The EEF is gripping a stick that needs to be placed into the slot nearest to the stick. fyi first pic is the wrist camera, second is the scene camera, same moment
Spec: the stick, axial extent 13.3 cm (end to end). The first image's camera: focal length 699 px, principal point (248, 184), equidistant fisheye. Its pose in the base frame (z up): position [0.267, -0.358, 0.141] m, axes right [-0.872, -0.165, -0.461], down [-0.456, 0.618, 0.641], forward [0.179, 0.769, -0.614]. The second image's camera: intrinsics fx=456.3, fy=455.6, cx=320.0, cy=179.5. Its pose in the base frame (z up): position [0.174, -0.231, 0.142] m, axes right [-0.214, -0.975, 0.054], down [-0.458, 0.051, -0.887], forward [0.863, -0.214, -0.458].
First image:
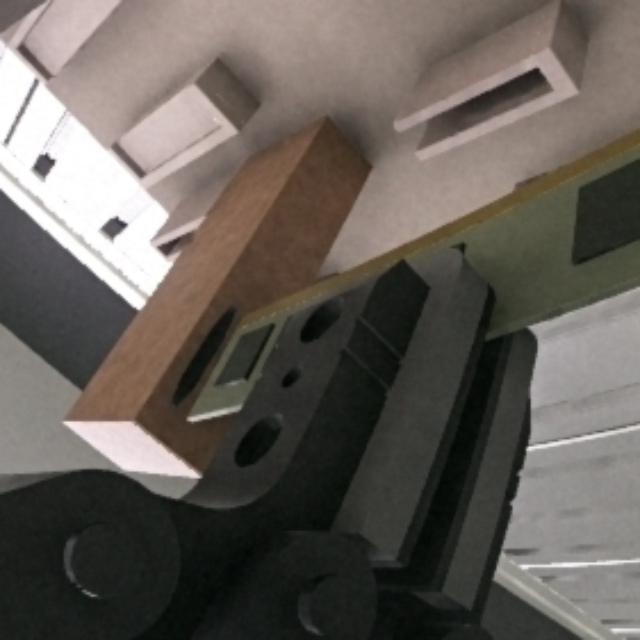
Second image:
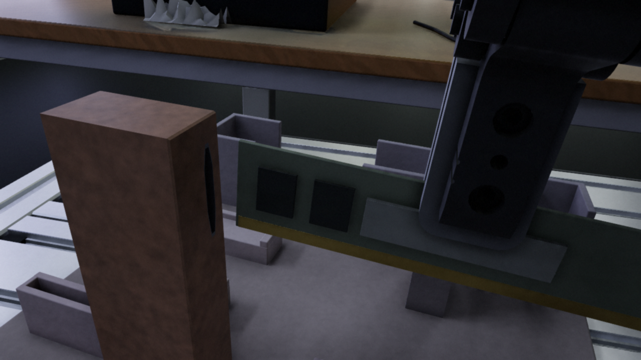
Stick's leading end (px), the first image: (218, 367)
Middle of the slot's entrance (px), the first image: (205, 354)
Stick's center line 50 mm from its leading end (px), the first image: (414, 295)
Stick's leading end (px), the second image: (237, 184)
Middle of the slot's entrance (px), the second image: (210, 192)
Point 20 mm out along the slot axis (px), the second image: (279, 208)
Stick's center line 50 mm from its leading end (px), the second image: (433, 231)
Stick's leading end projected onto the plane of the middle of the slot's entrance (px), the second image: (209, 178)
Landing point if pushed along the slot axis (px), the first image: (195, 370)
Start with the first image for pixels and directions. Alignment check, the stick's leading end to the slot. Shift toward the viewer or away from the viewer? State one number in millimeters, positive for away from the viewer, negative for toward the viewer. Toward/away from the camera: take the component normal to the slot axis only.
3.1
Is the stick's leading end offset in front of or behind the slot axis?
In front
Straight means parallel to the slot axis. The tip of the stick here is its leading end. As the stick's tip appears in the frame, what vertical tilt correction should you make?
Tip tilted up
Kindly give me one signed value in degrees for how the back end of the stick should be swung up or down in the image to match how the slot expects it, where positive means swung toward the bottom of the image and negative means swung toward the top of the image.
+6°
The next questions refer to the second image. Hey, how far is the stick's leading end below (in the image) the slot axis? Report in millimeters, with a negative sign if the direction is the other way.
-3.6
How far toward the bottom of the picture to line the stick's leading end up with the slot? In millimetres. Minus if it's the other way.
3.6
